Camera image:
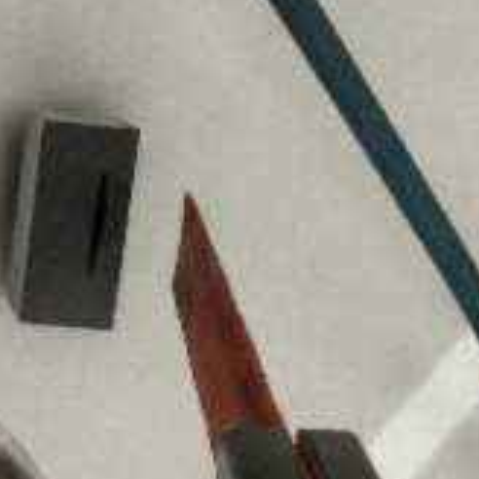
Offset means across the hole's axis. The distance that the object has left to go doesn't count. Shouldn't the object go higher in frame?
Yes
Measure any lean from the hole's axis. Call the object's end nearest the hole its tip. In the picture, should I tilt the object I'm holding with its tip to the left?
Yes
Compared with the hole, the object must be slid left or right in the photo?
Left
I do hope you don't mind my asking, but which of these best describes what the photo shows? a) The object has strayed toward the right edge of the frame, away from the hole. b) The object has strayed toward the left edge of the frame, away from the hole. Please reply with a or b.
a
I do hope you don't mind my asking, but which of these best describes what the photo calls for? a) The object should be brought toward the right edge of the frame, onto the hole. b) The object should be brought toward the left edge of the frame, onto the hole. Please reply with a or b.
b
